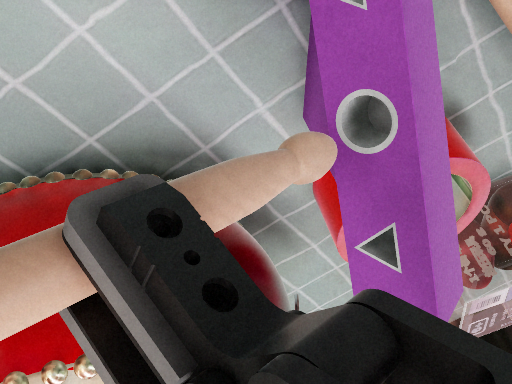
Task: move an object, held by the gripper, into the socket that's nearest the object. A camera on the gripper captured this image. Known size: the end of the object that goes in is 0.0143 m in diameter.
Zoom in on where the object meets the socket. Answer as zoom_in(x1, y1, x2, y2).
zoom_in(190, 0, 470, 280)
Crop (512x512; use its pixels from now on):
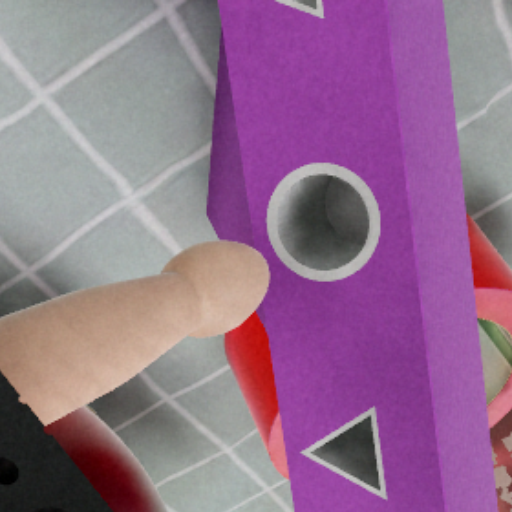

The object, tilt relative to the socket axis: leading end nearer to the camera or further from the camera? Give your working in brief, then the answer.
Leading end at [254, 268]
30 mm back along its center line: [127, 325]
If it were straight, that would be at [165, 310]
The difference has a component of 44.3 px further from the camera
At about 6.08 px/mm, that's 44.3 / 6.08 = 7.3 mm
Its rear end leans asin(7.3 / 30) = 14° that way, so its leading end points nearer to the camera
=> nearer

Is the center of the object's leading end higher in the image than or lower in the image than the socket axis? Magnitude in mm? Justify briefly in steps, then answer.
Leading end at [254, 268], socket at [321, 222]
Gap along the axis ≈ 33.7 mm
Pushed straight in, it lands at [327, 234]
Its miss has a component of 12.3 px toward the bottom of the picture
Scale that way ≈ 5.35 px/mm
Offset = 12.3 / 5.35 = 2.3 mm
=> 2.3 mm lower

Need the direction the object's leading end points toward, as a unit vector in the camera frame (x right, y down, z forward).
[0.68, -0.32, 0.66]
